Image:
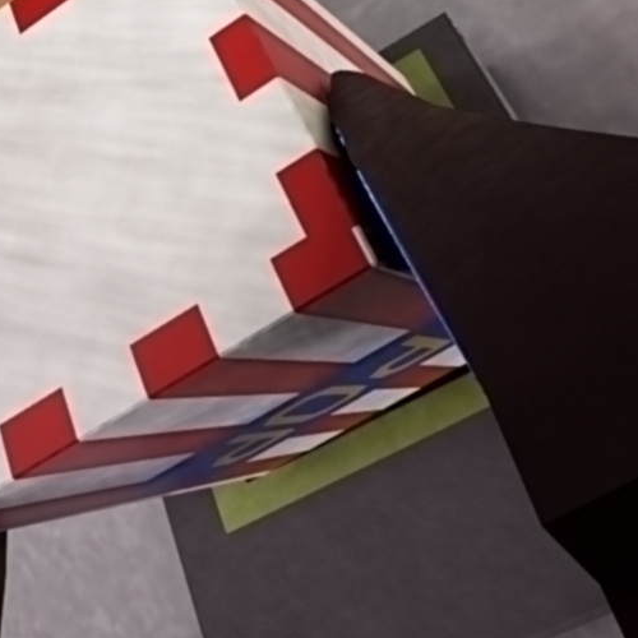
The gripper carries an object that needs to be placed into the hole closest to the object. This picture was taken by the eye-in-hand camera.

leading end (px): (336, 267)
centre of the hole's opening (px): (327, 278)
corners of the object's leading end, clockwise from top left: (163, 229), (403, 75), (553, 314), (262, 475)
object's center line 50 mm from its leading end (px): (231, 241)
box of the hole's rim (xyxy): [160, 90, 540, 483]
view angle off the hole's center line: 22 deg
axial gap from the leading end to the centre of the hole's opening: 6.8 mm
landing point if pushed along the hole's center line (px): (347, 270)

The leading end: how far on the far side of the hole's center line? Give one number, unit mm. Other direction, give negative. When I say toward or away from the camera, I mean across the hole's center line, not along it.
-3.9

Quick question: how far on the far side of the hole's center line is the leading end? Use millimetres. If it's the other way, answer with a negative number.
-3.9

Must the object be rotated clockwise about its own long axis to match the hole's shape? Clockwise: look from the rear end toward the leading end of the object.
yes

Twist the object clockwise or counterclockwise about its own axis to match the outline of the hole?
clockwise

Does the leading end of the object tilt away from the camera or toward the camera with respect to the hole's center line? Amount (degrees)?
away, 1 deg

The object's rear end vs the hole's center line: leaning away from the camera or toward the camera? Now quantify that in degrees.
toward, 1 deg

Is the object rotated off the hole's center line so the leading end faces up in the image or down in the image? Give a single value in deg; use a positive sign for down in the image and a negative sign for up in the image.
-1

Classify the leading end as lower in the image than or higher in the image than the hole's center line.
higher

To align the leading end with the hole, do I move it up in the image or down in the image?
down
